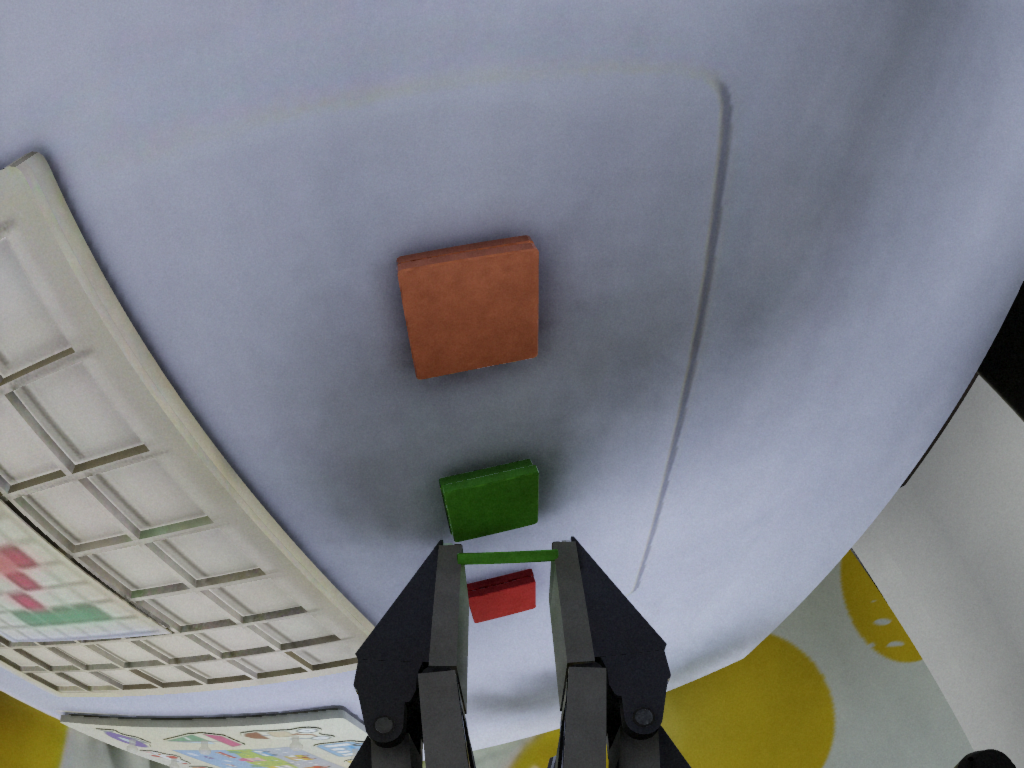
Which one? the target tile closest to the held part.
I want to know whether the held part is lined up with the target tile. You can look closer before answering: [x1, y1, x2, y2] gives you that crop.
[390, 430, 590, 630]
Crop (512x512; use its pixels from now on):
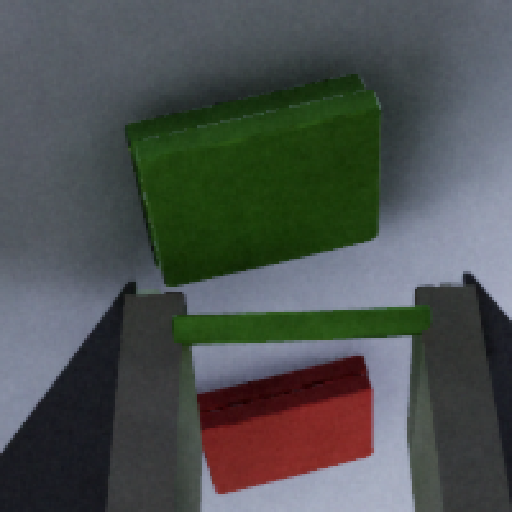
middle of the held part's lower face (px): [298, 312]
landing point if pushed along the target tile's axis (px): [273, 232]
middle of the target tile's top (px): [267, 205]
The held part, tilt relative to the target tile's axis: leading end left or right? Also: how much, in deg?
right, 15°
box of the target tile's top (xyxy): [136, 106, 384, 290]
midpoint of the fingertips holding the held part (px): [302, 379]
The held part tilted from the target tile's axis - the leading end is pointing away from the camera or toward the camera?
toward
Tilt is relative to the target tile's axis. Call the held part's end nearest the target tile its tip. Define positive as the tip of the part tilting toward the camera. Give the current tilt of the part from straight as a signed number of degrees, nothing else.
28
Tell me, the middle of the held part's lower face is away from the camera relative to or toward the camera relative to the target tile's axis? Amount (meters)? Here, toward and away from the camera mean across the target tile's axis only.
away, 0.0057 m
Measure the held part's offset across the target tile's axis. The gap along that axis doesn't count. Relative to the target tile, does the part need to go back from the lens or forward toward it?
Forward toward the lens, 5.7 mm.
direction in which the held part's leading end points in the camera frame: [-0.04, -0.94, 0.33]
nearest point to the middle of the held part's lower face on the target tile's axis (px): [293, 287]
